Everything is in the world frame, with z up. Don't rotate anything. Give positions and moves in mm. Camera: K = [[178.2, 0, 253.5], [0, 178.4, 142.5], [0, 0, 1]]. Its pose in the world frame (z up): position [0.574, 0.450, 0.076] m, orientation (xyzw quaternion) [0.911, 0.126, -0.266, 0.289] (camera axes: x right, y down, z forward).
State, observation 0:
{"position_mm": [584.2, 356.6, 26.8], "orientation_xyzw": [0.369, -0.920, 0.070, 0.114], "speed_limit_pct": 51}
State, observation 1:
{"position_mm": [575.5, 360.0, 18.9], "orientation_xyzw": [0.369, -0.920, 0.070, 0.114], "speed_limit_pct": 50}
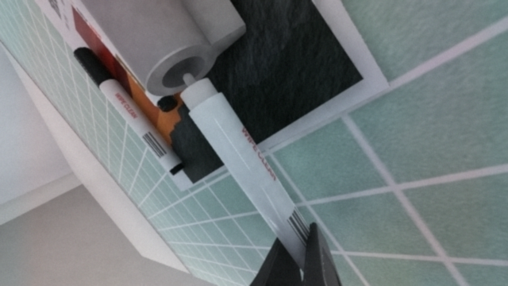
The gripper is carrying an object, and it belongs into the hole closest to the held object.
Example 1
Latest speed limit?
50%

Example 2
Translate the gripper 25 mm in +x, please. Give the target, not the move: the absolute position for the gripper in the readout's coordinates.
[600.5, 360.0, 18.9]

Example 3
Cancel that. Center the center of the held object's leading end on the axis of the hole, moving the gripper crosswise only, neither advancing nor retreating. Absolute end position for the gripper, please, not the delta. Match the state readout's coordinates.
[573.7, 358.0, 16.8]
